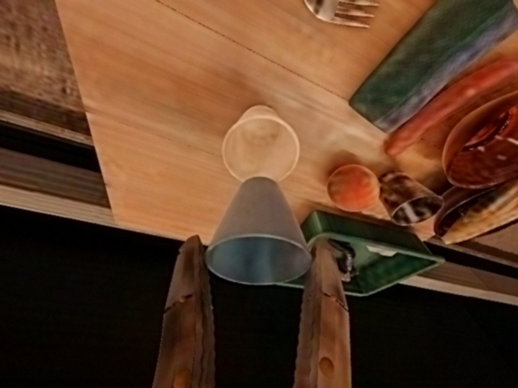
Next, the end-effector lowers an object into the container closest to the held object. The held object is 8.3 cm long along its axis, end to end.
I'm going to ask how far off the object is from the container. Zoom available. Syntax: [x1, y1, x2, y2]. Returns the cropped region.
[190, 90, 410, 310]
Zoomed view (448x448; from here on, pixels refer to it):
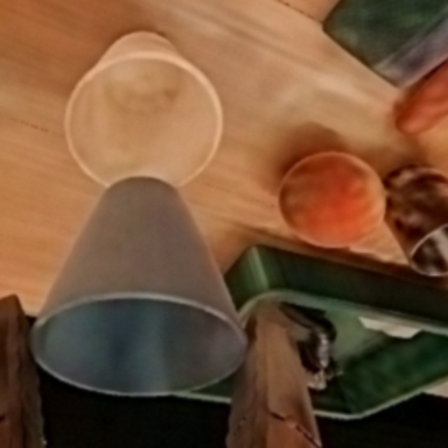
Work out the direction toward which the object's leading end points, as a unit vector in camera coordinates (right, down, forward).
[0.02, -0.68, 0.74]
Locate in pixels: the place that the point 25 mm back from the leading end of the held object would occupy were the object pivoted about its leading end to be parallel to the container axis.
(141, 242)
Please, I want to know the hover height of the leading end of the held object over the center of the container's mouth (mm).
32
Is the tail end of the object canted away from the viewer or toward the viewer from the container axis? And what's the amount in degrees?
0°
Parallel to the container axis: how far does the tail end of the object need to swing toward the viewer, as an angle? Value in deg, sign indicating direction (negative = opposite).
0
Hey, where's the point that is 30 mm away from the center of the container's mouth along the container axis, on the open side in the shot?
(143, 165)
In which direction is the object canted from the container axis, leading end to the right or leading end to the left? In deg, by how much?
1° right
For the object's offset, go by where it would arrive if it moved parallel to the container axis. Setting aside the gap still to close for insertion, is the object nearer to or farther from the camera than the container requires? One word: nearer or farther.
farther
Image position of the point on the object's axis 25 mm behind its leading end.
(140, 243)
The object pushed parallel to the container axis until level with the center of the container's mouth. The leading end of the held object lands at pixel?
(141, 174)
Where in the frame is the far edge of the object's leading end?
(141, 239)
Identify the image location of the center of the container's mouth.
(143, 134)
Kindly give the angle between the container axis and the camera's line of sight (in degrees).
30
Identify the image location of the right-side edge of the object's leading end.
(185, 209)
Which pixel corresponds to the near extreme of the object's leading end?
(141, 174)
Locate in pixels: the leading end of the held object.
(141, 209)
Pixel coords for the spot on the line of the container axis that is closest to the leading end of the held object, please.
(143, 167)
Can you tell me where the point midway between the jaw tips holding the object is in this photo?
(138, 305)
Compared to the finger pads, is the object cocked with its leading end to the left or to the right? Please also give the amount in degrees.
0°
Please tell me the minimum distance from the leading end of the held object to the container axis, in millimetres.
28
